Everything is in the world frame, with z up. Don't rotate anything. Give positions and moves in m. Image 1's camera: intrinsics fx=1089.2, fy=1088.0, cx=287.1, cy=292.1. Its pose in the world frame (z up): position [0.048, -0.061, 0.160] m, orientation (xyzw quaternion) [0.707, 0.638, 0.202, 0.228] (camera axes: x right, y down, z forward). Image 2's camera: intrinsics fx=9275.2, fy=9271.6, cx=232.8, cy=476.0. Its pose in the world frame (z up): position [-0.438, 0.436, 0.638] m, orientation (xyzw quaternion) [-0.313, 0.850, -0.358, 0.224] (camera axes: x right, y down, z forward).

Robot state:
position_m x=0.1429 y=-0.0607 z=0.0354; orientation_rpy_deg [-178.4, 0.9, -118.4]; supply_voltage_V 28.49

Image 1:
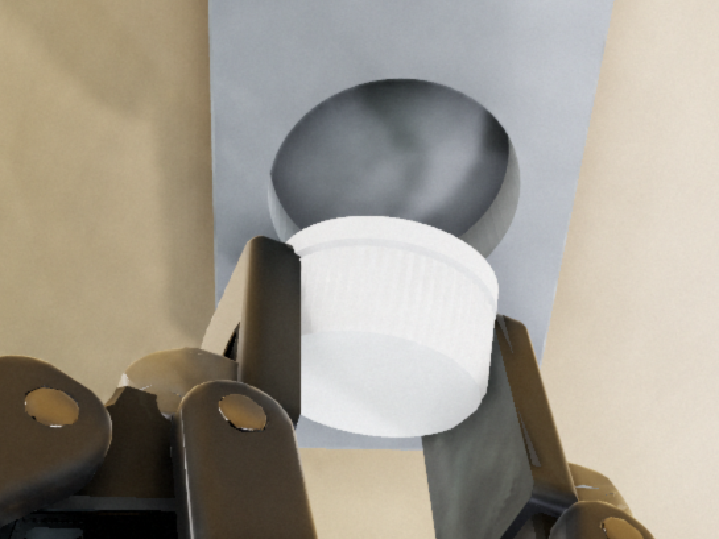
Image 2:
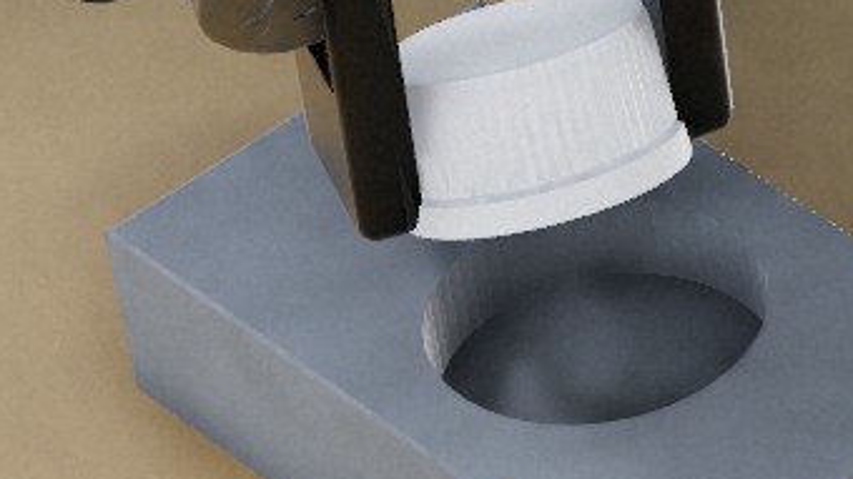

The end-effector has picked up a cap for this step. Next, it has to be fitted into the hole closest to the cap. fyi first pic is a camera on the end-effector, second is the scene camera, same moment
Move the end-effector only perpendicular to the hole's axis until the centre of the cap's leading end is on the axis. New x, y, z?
x=0.1358 y=-0.0583 z=0.0354
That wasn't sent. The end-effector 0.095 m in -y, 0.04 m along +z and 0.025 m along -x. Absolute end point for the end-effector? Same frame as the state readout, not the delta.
x=0.1179 y=-0.1557 z=0.0754
